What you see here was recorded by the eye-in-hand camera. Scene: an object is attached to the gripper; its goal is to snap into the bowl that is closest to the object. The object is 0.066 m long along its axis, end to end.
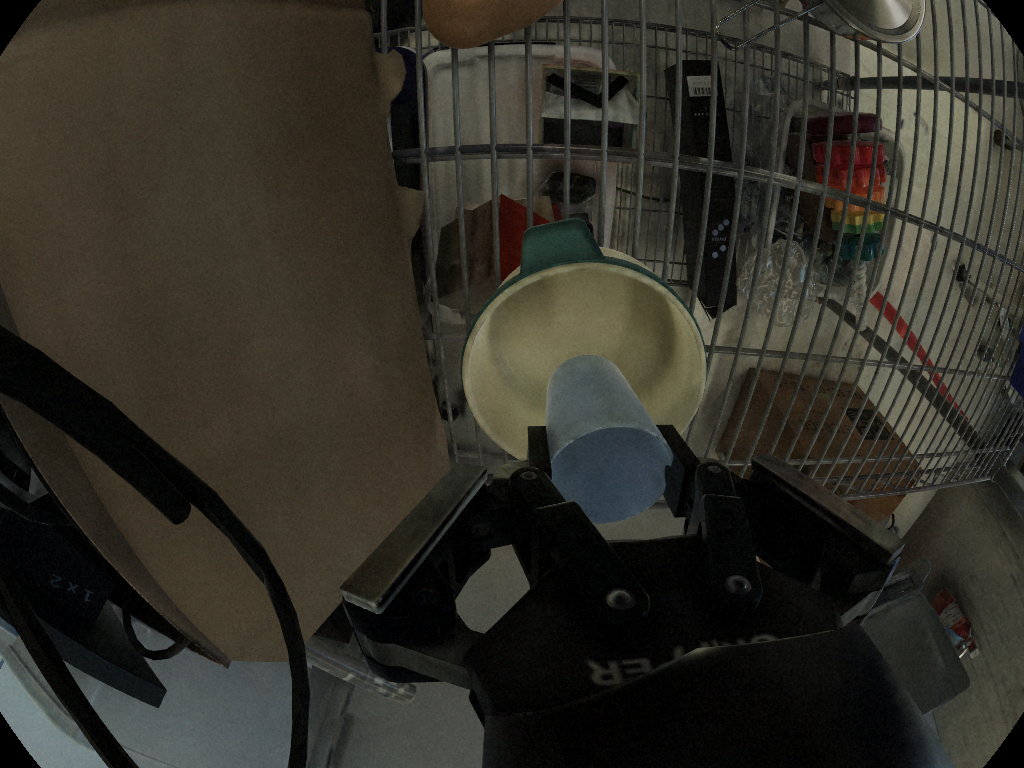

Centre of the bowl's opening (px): (586, 387)
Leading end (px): (585, 388)
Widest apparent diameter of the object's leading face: 77 px
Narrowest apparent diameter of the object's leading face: 66 px
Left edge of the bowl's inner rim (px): (469, 397)
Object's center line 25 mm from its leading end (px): (593, 416)
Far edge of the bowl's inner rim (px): (592, 473)
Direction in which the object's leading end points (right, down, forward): [0.01, -0.49, 0.87]
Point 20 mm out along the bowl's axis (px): (588, 411)
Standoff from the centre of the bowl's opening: 2.1 mm
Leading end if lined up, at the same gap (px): (586, 389)
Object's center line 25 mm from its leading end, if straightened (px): (588, 419)
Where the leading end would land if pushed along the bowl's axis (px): (585, 386)
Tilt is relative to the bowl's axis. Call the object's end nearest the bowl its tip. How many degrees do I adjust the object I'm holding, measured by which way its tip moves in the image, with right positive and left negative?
5.6°
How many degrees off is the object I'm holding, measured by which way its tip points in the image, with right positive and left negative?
-5.6°
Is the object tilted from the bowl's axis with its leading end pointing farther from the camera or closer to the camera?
Farther
